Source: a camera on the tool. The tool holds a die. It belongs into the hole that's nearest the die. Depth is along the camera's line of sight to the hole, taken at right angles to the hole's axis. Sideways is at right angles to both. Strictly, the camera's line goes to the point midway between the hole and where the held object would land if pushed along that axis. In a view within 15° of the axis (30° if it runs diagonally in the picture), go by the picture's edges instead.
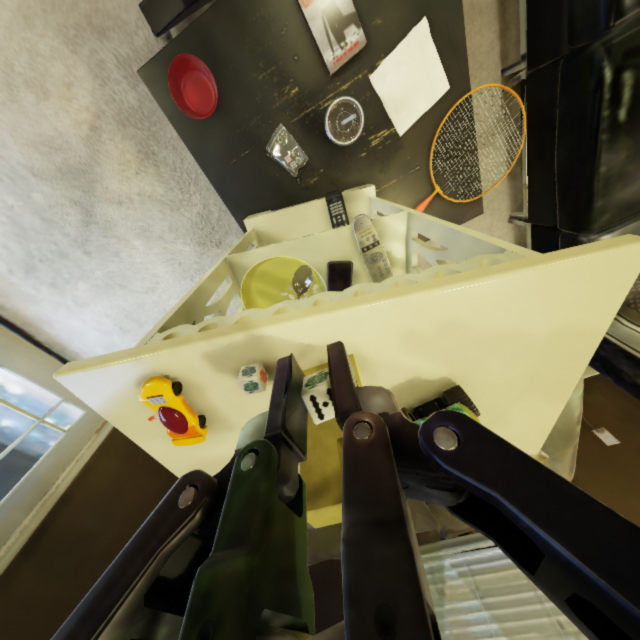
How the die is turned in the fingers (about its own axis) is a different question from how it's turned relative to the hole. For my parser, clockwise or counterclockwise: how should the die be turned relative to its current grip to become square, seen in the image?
clockwise
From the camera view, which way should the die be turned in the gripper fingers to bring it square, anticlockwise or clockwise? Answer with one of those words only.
clockwise
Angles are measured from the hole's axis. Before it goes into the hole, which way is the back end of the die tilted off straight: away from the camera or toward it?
The back end is tilted 17° away from the camera.
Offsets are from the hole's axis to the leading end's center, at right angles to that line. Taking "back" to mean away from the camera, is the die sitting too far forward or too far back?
too far back
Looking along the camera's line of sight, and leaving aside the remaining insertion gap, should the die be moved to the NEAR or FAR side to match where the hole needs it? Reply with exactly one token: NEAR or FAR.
NEAR
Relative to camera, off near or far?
Far
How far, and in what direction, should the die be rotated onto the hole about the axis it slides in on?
8 degrees clockwise
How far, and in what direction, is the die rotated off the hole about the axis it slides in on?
8 degrees counterclockwise
